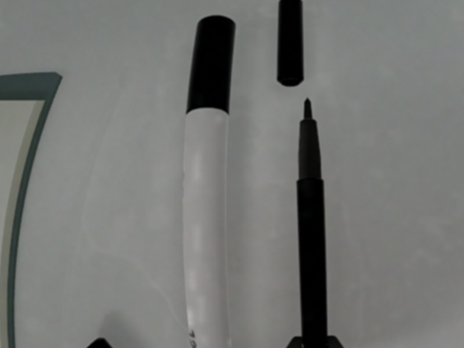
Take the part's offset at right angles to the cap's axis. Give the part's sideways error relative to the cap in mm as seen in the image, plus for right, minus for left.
+6.2 mm
